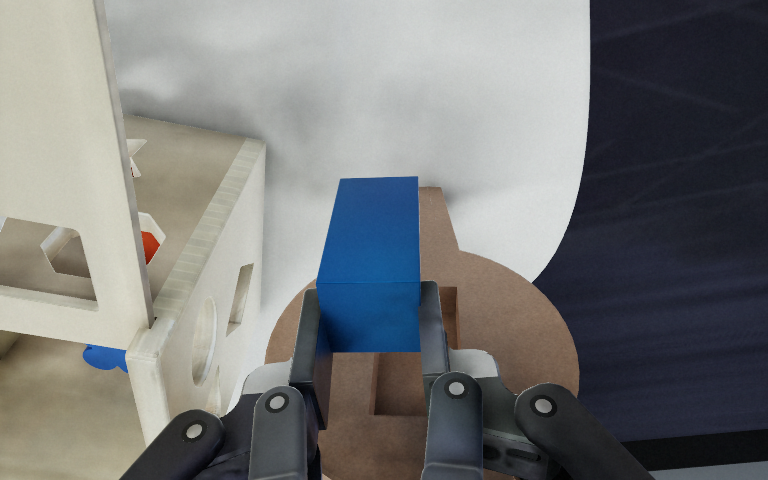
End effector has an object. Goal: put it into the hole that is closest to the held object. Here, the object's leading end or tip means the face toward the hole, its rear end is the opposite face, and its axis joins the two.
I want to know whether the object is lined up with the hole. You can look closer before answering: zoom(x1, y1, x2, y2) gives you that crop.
zoom(210, 170, 500, 460)
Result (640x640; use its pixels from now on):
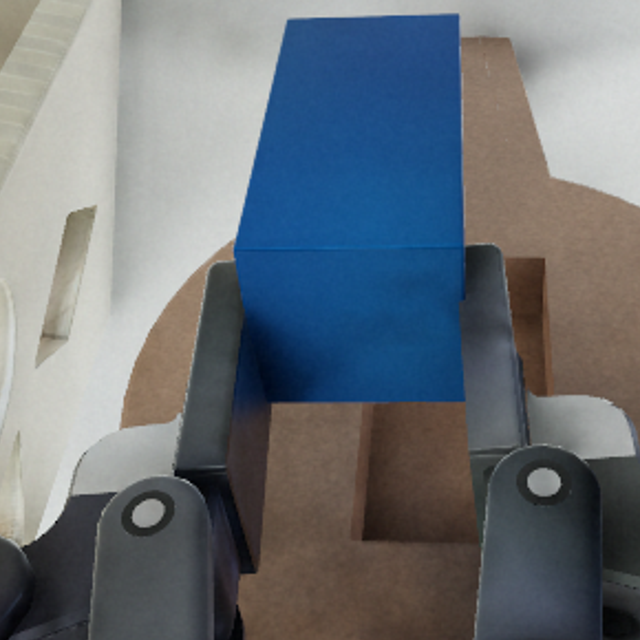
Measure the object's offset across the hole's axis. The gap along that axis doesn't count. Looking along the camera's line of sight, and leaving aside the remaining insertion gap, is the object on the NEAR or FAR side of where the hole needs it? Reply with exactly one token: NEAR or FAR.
FAR
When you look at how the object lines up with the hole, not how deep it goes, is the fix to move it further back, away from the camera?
No
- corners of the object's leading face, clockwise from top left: (303, 156), (463, 153), (467, 404), (260, 404)
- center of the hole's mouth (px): (458, 382)
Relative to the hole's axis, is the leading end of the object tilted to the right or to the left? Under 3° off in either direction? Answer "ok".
ok
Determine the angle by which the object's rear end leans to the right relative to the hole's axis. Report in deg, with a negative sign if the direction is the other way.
0
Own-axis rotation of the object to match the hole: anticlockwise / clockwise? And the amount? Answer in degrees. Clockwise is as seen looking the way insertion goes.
clockwise, 1°
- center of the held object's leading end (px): (374, 263)
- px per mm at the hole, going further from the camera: 4.5
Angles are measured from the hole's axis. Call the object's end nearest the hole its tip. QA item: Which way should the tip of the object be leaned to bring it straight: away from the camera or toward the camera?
The tip should be leaned 3° away from the camera.
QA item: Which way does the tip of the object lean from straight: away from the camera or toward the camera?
The tip leans 3° toward the camera.
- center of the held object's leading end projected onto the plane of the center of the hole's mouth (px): (384, 376)
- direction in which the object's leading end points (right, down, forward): [0.06, 0.80, 0.59]
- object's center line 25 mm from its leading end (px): (363, 137)
